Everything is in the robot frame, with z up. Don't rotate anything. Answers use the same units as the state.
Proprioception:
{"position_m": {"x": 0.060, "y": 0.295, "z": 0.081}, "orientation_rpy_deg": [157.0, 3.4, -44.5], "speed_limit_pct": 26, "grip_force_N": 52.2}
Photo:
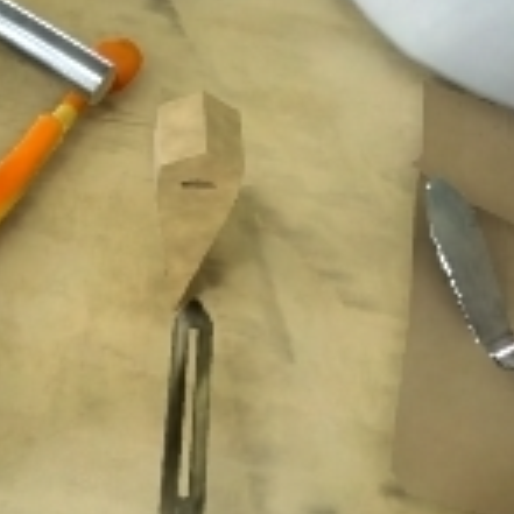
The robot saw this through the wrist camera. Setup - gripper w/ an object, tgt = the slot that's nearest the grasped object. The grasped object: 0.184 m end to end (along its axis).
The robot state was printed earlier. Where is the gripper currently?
{"x": 0.060, "y": 0.295, "z": 0.081}

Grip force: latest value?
52.2 N

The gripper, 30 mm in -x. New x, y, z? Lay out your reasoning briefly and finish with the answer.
Now at {"x": 0.060, "y": 0.295, "z": 0.081}
Move by {"x": -0.030, "y": 0.000, "z": 0.000}
x: 0.060 - 0.030 = 0.030
y: 0.295 + 0.000 = 0.295
z: 0.081 + 0.000 = 0.081
=> {"x": 0.030, "y": 0.295, "z": 0.081}
